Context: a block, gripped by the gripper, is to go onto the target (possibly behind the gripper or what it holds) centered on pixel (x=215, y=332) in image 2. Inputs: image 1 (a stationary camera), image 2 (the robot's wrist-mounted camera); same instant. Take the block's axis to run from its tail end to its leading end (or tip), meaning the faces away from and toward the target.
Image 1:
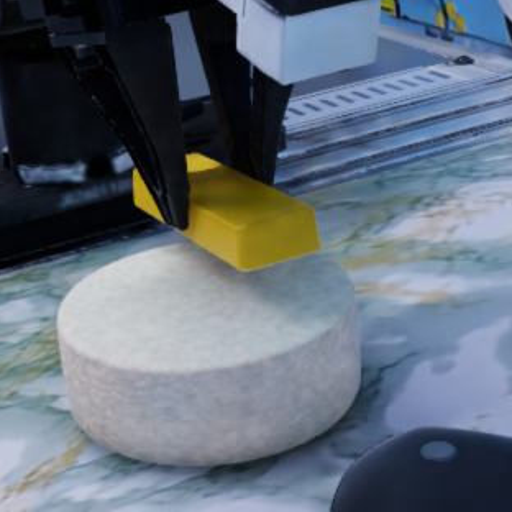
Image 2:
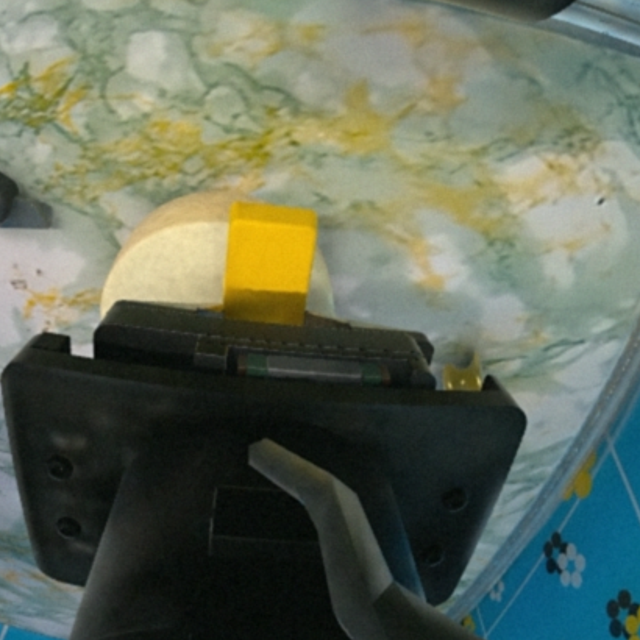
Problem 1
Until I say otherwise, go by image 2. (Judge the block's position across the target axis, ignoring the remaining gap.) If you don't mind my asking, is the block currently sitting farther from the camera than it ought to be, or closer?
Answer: closer
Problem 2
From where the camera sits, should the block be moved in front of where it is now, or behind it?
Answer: behind
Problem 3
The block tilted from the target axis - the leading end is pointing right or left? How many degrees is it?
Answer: 0°
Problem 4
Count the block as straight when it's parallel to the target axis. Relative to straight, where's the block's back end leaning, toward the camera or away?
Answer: It's leaning toward the camera.
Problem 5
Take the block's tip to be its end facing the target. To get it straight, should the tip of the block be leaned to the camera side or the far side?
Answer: Lean it 3° to the camera side.
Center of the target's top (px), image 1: [203, 295]
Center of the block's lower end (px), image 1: [220, 226]
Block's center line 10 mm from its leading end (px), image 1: [217, 199]
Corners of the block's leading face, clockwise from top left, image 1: [132, 205], [203, 187], [325, 250], [242, 274]
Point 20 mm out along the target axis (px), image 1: [197, 241]
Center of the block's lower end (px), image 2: [260, 319]
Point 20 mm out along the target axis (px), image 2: [210, 362]
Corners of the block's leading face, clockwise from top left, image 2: [231, 199], [318, 209], [285, 413], [214, 407]
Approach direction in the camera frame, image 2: [-0.02, -0.40, 0.92]
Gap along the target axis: 14.6 mm
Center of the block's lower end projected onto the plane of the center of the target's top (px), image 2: [261, 299]
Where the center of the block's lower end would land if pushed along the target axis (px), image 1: [224, 263]
